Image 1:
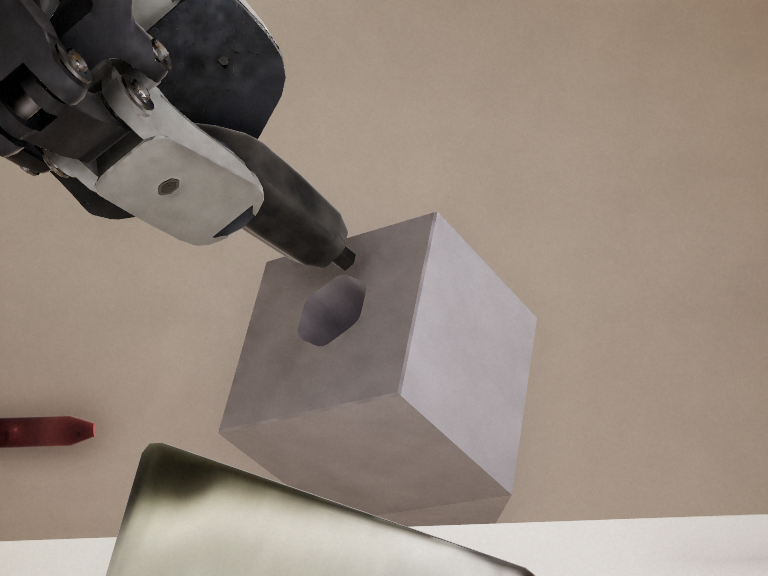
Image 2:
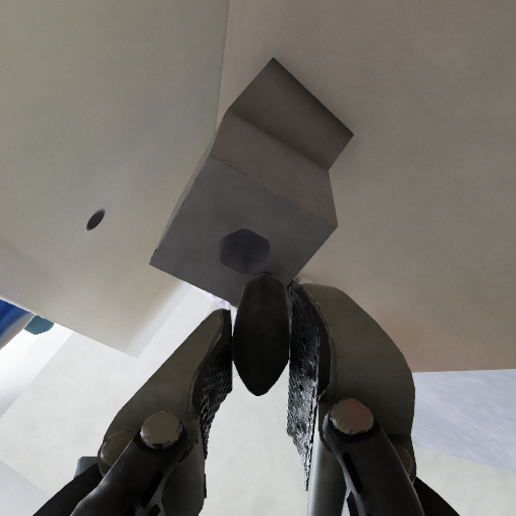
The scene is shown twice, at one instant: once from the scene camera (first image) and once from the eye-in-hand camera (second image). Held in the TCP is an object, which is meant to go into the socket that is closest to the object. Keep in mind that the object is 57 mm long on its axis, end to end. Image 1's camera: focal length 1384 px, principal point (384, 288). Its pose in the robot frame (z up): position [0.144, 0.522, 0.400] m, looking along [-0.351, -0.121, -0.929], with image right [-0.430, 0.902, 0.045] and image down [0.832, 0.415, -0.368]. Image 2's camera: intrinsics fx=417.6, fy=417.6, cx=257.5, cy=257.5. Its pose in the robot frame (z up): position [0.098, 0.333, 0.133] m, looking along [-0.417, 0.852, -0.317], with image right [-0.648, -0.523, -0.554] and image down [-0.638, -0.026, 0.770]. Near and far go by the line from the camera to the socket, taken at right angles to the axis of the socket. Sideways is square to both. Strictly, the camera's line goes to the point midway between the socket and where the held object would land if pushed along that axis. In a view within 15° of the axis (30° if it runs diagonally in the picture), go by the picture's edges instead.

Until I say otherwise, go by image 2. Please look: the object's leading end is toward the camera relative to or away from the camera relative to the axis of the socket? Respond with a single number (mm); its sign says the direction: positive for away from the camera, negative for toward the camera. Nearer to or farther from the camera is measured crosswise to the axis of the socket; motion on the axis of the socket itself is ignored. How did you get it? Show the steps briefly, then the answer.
Image 2: leading end at (265, 277), socket at (244, 252)
Image 1: leading end at (347, 261), socket at (331, 309)
Let g be the gap along the axis, d the offset away from image 2's camera, and s the offset to the right in image 2
s ≈ 9.1 mm
In image 2 it looks 8.3 mm out along the axis: 0.59 g + 0.81 d - 0.04 s = 8.3
In image 1 it looks 5.3 mm out along the axis: 0.8 g - 0.22 d + 0.55 s = 5.3
Solving: g = 2.8 mm, d = 8.7 mm
=> 8.7
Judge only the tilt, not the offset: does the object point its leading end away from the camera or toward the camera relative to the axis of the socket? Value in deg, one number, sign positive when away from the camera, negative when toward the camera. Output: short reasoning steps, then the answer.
If it were straight, the object would be seen about 39° from end-on
It's seen about 34° from end-on
Its tail end leans 39 - 34 = 5° toward the camera, so its leading end points away from the camera
=> 5
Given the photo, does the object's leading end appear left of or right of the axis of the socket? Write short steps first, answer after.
Leading end at (265, 277), socket at (244, 252)
Gap along the axis ≈ 2.7 mm
Pushed straight in, it lands at (266, 272)
Its miss has a component of 23.4 px right
Scale that way ≈ 2.57 px/mm
Offset = 23.4 / 2.57 = 9.1 mm
=> right
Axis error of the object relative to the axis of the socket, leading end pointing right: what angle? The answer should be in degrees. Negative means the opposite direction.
0
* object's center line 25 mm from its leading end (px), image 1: (277, 206)
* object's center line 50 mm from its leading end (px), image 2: (259, 373)
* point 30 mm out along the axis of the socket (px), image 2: (236, 305)
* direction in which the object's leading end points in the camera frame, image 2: [0.05, -0.51, 0.86]
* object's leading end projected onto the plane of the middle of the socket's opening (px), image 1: (353, 267)
